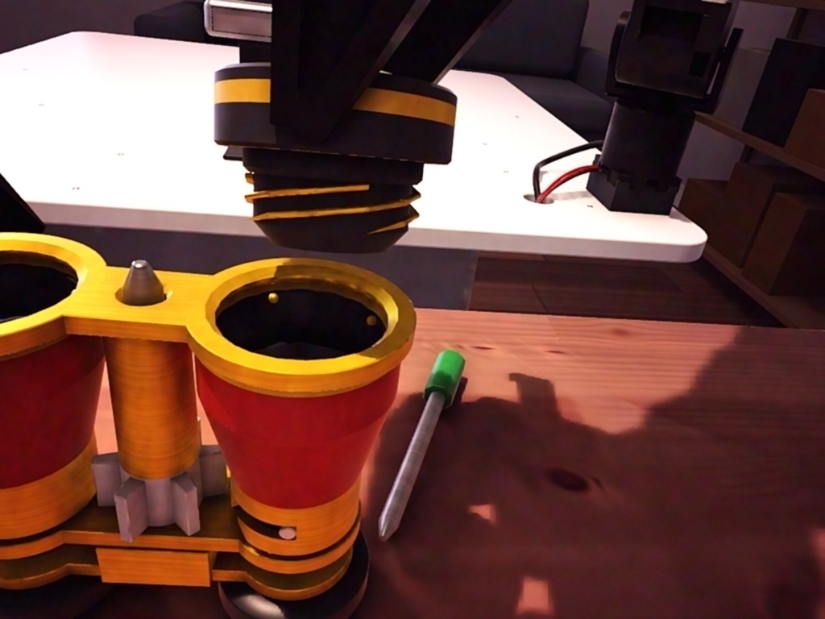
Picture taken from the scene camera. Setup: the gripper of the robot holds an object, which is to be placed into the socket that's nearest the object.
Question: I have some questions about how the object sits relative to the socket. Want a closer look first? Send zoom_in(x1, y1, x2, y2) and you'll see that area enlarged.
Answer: zoom_in(80, 10, 520, 450)
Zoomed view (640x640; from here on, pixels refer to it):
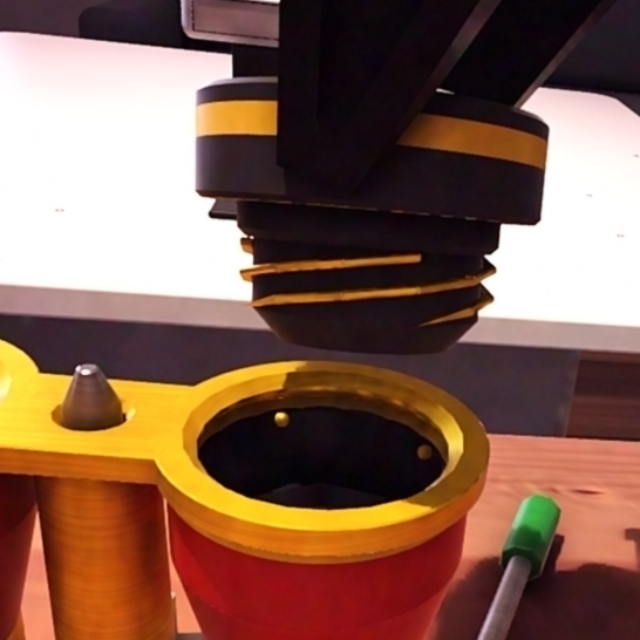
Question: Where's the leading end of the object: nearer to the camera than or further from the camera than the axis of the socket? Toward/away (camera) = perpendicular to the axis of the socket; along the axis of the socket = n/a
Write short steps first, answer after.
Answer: Lower end at (365, 341), socket at (326, 431)
Gap along the axis ≈ 15.4 mm
Pushed straight in, it lands at (360, 426)
Its miss has a component of 6.6 px further from the camera
Scale that way ≈ 2.99 px/mm
Offset = 6.6 / 2.99 = 2.2 mm
Final answer: further
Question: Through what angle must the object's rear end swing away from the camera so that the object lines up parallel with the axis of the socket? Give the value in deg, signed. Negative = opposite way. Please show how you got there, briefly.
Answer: If it were straight, the object would be seen about 66° from end-on
It's seen about 83° from end-on
Its rear end leans 83 - 66 = 17° further from the camera, so its lower end points nearer to the camera
Final answer: -17
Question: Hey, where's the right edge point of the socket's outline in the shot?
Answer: (459, 437)
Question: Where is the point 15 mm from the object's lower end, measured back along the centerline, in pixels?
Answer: (370, 245)
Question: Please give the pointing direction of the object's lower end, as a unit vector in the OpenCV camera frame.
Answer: [-0.08, 0.97, 0.22]
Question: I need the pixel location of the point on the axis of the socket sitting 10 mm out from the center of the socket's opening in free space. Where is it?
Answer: (328, 376)
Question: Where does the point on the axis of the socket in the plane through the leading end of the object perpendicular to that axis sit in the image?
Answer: (329, 345)
